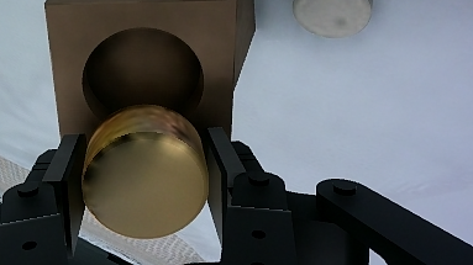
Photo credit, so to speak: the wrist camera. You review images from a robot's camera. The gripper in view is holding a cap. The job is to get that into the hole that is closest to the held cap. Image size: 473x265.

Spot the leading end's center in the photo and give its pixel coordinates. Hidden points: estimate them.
(144, 156)

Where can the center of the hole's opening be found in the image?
(143, 84)

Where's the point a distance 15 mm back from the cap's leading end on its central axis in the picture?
(145, 183)

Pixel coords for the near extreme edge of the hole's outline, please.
(143, 27)

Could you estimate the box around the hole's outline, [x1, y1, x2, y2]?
[82, 27, 204, 136]

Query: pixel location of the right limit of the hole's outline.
(204, 85)

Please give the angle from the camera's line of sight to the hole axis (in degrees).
27°

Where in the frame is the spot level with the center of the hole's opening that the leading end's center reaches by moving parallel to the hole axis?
(144, 147)

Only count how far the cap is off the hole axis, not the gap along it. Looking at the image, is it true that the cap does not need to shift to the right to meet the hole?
Yes

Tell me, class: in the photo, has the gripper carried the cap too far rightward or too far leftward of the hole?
It has carried it too far rightward.

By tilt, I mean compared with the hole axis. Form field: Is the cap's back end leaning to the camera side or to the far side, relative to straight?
The back end leans 3° to the camera side.

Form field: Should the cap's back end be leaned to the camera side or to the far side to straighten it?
The back end should be leaned 3° to the far side.

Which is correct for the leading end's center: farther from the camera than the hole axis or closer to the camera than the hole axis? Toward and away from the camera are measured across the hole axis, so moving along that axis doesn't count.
Farther

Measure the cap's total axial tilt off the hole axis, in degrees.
3°
